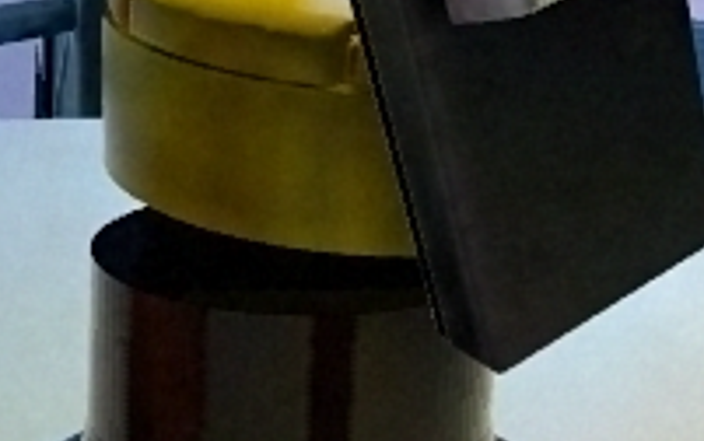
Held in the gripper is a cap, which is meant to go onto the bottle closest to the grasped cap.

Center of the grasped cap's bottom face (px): [364, 164]
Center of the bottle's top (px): [301, 245]
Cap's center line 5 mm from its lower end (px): [369, 103]
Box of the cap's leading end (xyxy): [102, 94, 613, 256]
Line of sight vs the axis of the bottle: 72.2°
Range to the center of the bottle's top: 13.2 cm
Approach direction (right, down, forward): [-0.08, 0.97, 0.21]
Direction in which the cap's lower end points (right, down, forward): [-0.12, 0.96, 0.26]
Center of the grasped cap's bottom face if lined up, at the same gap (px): [305, 158]
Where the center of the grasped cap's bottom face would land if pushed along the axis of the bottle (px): [359, 251]

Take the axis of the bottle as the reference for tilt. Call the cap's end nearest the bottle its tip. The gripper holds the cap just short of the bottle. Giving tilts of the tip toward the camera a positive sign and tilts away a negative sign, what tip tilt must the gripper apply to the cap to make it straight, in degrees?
+3.0°

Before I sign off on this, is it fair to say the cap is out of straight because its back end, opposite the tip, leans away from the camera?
No

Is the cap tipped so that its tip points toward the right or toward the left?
Its tip points toward the left.

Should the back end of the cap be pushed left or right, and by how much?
Left, 1.7°
